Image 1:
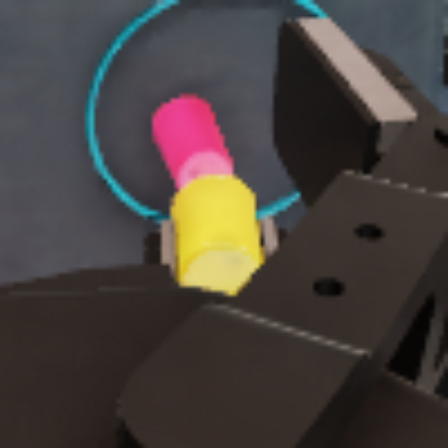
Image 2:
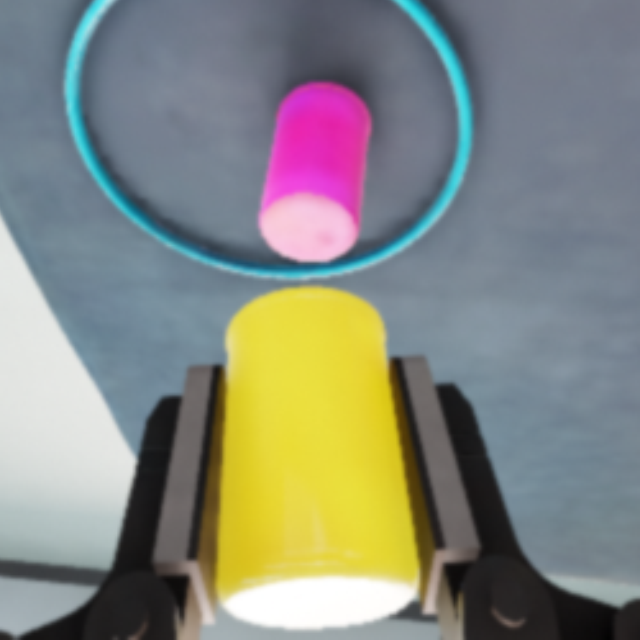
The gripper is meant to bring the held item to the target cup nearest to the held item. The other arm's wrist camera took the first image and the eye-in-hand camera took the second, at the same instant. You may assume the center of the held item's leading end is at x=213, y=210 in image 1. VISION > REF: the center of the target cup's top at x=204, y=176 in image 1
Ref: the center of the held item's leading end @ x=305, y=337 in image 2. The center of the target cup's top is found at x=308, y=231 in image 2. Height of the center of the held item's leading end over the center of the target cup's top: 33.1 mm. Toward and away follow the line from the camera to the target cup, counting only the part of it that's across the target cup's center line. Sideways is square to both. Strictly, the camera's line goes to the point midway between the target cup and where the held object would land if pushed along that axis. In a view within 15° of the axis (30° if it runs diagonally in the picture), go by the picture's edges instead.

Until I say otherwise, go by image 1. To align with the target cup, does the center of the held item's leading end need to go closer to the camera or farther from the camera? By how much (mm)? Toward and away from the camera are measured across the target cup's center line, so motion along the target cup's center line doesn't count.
3 mm farther
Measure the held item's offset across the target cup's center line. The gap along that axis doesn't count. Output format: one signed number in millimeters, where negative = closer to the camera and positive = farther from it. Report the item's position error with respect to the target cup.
-3
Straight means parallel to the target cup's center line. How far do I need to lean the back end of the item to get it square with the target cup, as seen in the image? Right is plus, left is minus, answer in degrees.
8°
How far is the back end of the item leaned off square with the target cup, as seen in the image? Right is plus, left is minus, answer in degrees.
-8°
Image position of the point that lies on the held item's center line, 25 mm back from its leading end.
x=217, y=241
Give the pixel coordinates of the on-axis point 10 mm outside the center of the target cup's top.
x=208, y=187
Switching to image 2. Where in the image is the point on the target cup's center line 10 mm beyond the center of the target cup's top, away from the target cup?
x=304, y=257
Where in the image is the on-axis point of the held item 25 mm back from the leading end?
x=311, y=444
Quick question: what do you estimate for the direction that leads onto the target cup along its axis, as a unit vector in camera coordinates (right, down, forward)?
[0.11, -0.63, 0.77]
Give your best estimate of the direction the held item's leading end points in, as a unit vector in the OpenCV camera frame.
[-0.04, -0.63, 0.77]
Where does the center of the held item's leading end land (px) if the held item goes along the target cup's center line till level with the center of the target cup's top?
x=317, y=237
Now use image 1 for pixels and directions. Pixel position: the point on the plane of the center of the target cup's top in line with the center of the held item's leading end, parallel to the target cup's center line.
x=198, y=173
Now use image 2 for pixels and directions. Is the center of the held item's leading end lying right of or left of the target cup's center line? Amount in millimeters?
3 mm right
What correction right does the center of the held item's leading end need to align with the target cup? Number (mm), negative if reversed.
-3
